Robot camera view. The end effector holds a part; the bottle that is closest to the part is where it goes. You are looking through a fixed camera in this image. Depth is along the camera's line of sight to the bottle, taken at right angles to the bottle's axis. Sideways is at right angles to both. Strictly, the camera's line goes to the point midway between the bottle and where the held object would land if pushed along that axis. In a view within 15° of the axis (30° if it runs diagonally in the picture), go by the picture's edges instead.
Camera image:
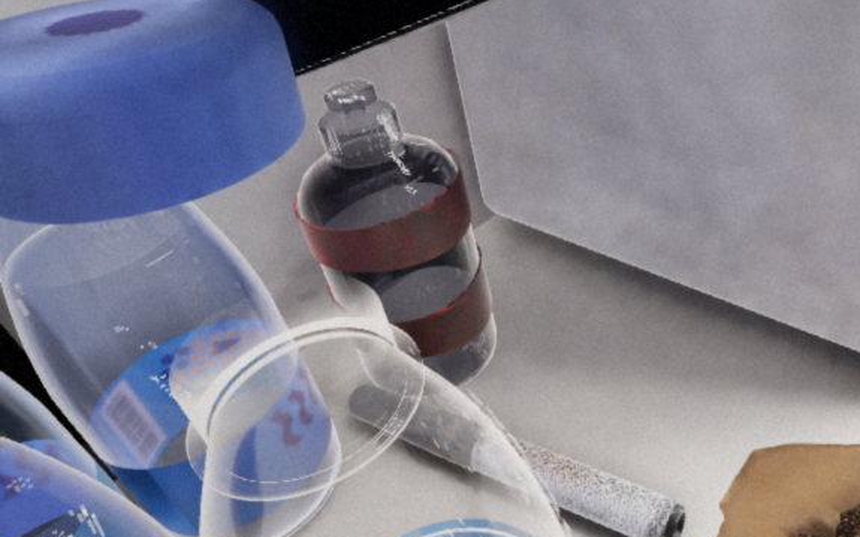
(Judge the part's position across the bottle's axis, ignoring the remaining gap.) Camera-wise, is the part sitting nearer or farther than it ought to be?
farther

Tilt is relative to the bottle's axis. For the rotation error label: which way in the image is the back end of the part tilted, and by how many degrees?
Right, 4°

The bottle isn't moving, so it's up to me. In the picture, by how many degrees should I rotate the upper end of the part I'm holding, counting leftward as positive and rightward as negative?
4°

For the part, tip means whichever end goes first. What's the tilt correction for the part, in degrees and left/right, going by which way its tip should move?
4° right

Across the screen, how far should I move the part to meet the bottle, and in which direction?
2.4 mm to the right
